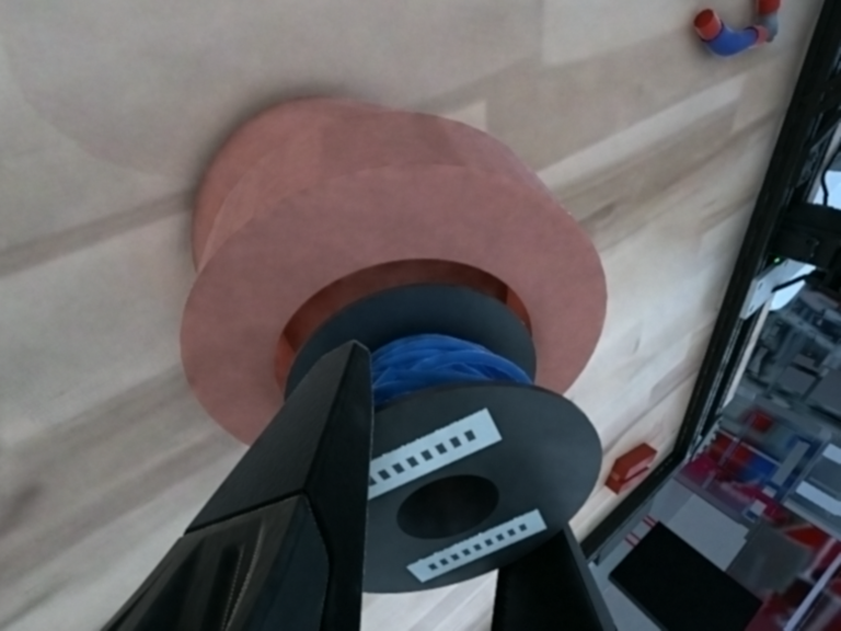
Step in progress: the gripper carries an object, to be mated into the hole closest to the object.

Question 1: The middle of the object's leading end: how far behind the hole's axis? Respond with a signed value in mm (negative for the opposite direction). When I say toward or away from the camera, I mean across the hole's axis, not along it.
5
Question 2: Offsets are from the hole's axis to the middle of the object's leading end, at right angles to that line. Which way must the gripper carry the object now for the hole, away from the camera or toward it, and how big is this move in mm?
Toward the camera, 5 mm.
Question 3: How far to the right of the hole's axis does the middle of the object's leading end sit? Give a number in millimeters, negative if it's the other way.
0
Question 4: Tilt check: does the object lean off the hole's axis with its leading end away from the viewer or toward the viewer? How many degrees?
Away, 7 deg
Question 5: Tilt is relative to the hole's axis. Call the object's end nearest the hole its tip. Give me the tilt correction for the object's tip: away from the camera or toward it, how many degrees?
Toward the camera, 7°
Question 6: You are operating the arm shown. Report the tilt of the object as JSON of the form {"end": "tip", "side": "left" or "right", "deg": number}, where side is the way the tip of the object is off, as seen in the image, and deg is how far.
{"end": "tip", "side": "left", "deg": 3}
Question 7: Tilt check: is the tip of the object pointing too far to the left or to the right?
left
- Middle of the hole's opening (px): (408, 365)
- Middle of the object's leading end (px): (415, 391)
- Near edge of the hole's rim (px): (386, 261)
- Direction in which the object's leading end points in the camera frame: [-0.21, -0.55, 0.81]
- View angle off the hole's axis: 48 deg
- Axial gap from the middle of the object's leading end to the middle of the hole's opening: 5 mm
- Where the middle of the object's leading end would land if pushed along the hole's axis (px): (412, 377)
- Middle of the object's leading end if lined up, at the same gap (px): (411, 379)
